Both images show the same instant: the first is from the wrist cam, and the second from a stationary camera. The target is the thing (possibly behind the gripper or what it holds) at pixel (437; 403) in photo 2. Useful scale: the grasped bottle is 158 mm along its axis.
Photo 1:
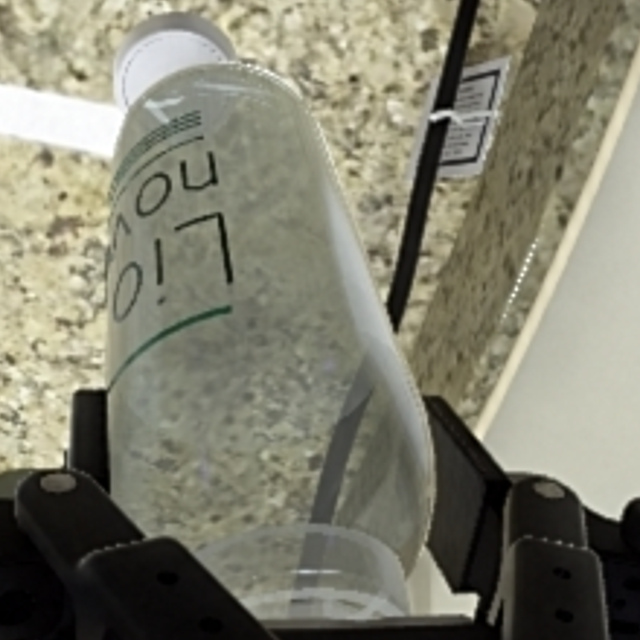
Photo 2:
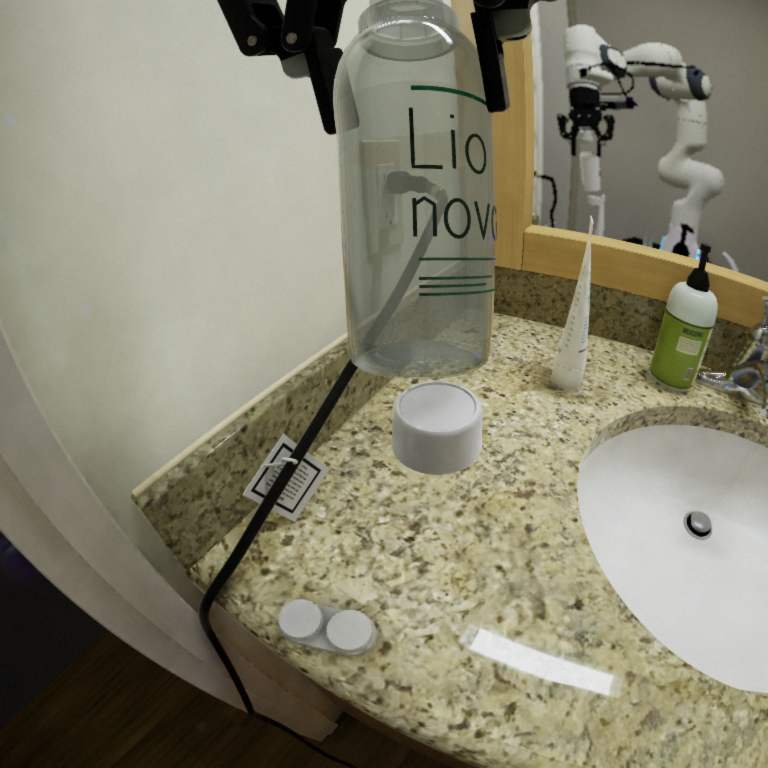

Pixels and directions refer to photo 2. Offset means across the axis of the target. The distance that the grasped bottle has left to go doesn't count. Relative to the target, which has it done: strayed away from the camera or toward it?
away
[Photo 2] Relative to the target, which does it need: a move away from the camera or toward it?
toward
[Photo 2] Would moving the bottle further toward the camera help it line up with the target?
Yes
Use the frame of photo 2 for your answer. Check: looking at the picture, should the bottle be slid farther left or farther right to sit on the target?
Farther right
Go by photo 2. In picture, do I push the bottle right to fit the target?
Yes
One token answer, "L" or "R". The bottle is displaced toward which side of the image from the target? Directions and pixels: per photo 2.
L
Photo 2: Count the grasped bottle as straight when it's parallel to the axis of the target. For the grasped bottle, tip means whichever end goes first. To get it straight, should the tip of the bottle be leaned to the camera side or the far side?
Lean it 15° to the far side.
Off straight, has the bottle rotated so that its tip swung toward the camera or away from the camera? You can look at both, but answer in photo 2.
Toward the camera
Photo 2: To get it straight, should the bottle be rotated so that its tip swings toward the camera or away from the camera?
Away from the camera
